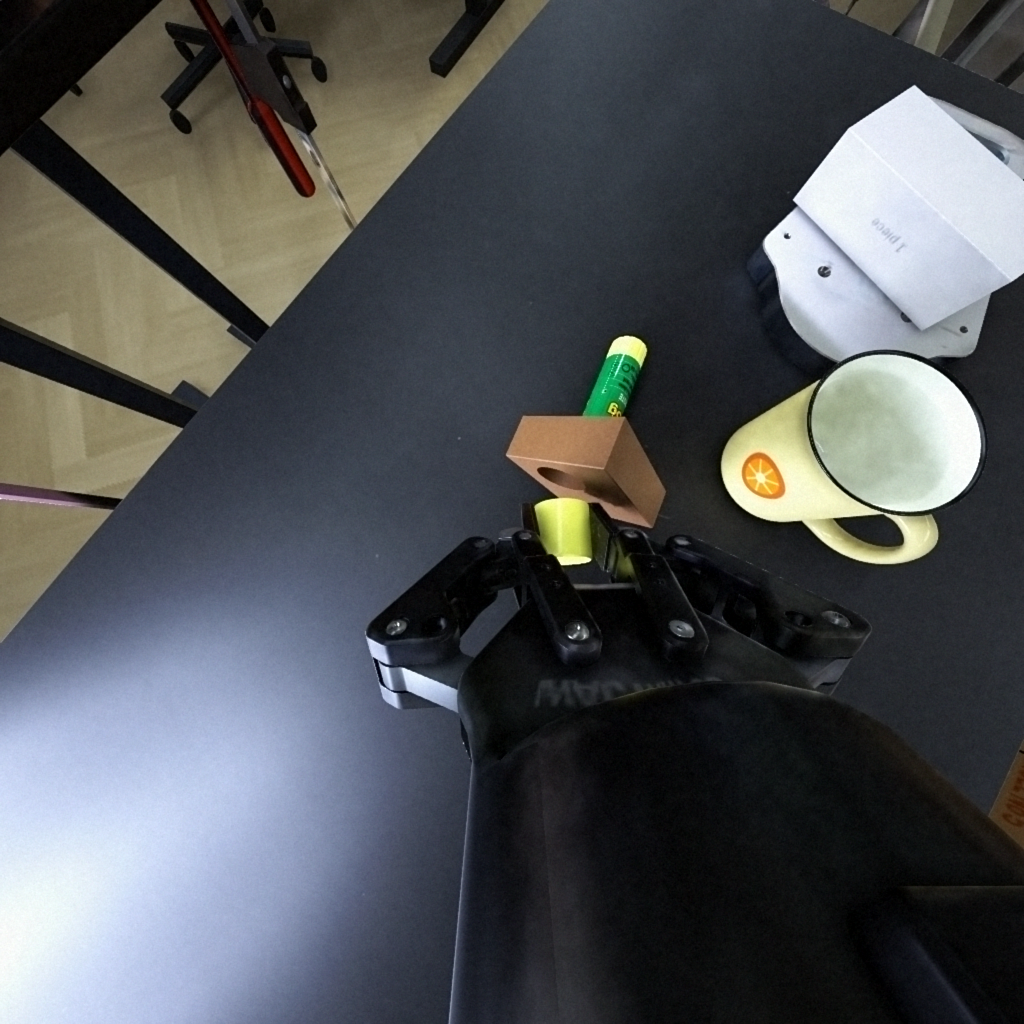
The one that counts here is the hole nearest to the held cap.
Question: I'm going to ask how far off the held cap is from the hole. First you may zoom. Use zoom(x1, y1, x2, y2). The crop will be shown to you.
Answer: zoom(500, 440, 650, 590)
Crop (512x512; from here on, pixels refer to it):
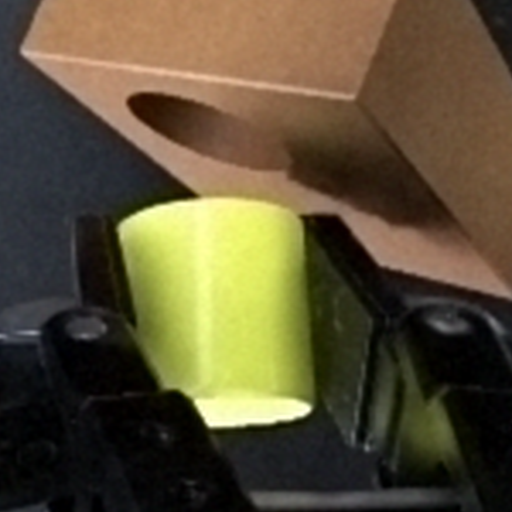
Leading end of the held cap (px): (207, 230)
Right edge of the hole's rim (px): (291, 165)
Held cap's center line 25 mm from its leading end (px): (215, 382)
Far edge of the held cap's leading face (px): (200, 258)
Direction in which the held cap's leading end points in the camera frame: [0.00, -0.95, 0.31]
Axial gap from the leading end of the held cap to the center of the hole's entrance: 19.0 mm
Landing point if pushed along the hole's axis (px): (250, 126)
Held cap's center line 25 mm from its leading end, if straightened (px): (149, 372)

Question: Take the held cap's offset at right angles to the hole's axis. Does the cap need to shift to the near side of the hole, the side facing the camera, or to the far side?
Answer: far

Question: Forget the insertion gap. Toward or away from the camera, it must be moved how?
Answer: Away from the camera

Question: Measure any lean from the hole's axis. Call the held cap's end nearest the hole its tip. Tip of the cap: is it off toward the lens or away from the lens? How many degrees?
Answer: Away from the lens, 10°

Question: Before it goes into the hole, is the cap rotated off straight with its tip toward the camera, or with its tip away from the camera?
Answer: It's rotated with its tip away from the camera.

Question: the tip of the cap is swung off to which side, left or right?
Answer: left

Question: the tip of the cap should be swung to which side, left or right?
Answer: right

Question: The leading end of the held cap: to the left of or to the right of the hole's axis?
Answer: Right

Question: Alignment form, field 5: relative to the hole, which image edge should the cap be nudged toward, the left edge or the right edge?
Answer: Left edge
